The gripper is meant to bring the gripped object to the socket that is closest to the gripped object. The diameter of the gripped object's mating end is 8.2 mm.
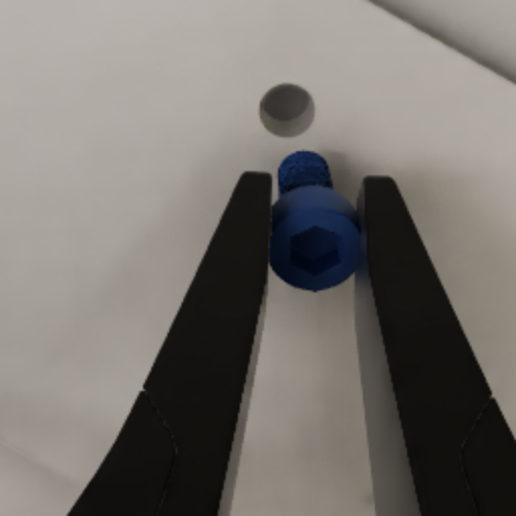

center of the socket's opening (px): (287, 110)
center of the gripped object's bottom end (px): (303, 172)
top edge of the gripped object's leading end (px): (303, 148)
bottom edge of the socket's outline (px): (287, 137)
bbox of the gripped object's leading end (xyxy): [277, 149, 329, 196]
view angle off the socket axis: 11 deg
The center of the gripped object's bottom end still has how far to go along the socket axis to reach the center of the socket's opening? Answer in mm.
Can't tell exactly when looking along the axis: probably 0 to 9 mm. A look from the side would settle it.
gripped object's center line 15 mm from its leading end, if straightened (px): (308, 198)
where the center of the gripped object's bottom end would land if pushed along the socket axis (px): (301, 164)
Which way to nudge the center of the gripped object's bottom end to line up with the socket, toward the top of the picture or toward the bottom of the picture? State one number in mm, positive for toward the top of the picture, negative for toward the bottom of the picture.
+9
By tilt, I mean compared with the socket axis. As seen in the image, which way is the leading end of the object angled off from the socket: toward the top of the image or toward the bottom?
top
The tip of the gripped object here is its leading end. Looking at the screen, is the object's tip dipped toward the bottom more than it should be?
No
